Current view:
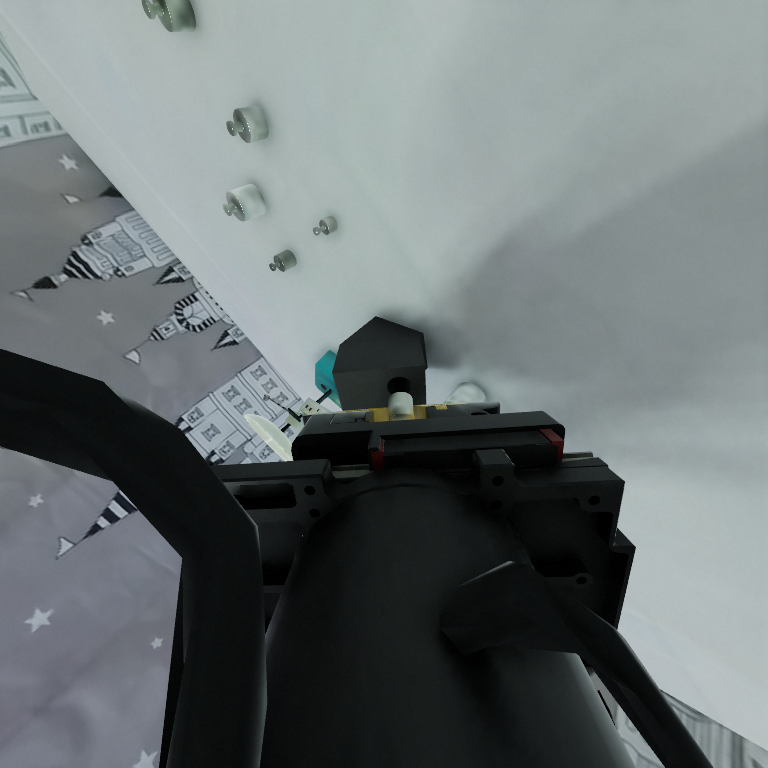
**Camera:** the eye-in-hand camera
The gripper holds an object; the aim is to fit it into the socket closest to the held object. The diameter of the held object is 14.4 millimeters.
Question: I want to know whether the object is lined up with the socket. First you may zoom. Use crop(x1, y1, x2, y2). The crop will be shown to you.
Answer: crop(350, 350, 450, 450)
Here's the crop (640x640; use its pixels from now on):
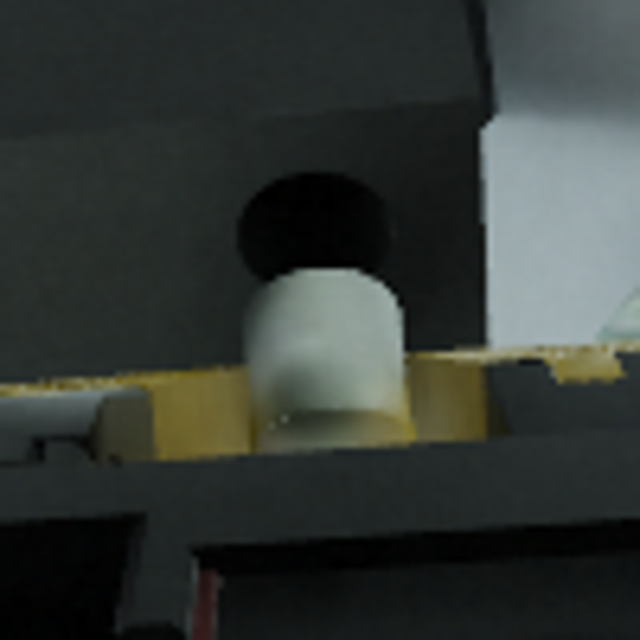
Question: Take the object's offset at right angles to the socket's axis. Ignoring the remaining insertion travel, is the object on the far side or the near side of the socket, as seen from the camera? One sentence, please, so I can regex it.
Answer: It is on the far side.
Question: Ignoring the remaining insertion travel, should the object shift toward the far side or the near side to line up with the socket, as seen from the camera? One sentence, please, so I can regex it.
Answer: It should shift toward the near side.
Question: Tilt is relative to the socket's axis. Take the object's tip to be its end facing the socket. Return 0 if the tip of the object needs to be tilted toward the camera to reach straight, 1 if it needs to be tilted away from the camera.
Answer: 1
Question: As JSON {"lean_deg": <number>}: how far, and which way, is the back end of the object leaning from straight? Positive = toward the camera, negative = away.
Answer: {"lean_deg": -14.2}
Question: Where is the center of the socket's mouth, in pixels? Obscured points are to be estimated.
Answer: (315, 236)
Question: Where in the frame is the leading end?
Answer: (320, 311)
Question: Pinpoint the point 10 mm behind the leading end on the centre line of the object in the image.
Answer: (327, 403)
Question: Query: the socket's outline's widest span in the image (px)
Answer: 158 px
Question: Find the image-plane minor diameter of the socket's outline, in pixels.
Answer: 124 px
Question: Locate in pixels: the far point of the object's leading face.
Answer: (322, 355)
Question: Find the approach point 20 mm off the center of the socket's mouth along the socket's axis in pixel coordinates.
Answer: (323, 377)
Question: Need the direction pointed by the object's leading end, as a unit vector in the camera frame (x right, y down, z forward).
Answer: [-0.03, -0.78, 0.63]
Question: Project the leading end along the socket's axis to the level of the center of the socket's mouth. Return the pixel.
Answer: (316, 249)
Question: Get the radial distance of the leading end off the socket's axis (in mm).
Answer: 1.6 mm
